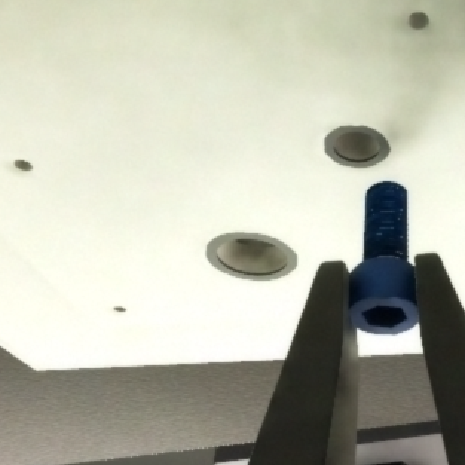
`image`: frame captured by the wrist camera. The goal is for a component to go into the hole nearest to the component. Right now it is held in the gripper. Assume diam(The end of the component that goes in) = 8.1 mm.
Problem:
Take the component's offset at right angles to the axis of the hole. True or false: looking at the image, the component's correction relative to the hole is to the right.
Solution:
False
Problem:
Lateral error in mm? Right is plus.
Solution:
6 mm
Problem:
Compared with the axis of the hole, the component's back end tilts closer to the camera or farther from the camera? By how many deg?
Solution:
5° closer
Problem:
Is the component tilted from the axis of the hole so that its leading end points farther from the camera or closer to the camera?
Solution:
farther
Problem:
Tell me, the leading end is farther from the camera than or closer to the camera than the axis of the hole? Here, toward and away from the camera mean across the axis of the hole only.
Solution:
farther
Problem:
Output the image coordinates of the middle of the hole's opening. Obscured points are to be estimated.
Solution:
[356, 147]
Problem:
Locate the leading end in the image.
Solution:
[386, 193]
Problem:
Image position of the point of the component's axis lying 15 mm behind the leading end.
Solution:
[385, 254]
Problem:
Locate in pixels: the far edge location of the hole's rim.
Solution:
[356, 162]
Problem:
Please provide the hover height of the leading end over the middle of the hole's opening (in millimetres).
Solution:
9
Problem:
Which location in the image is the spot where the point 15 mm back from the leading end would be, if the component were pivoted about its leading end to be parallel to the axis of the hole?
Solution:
[385, 258]
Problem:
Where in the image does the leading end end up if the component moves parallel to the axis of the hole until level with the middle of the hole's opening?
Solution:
[387, 160]
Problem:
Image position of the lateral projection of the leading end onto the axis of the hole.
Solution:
[354, 181]
